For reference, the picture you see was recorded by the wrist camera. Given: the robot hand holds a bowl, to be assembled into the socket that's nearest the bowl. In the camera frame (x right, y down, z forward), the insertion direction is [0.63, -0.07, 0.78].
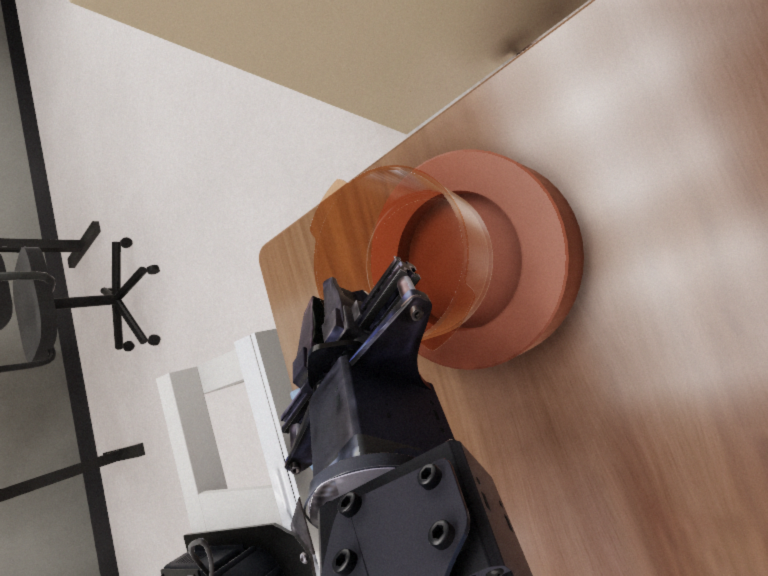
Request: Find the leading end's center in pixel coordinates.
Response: (422, 263)
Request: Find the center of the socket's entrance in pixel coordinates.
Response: (452, 261)
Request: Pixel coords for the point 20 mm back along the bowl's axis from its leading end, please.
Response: (403, 260)
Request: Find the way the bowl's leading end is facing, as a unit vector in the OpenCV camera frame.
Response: [0.56, 0.01, 0.83]
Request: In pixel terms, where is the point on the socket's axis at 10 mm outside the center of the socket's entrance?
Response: (444, 262)
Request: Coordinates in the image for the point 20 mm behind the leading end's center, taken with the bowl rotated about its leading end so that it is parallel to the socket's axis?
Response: (400, 263)
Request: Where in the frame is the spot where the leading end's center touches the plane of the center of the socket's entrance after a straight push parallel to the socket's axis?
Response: (451, 262)
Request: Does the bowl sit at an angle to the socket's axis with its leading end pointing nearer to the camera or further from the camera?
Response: further
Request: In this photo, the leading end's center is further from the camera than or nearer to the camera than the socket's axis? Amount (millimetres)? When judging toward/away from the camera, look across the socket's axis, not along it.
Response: 0.5 mm further
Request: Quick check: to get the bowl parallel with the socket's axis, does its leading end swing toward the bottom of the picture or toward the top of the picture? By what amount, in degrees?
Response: 4° up
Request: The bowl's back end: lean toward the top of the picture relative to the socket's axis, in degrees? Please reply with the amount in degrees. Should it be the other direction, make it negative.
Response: 4
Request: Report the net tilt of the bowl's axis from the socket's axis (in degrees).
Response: 7
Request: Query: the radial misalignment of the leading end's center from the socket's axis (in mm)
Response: 0.5
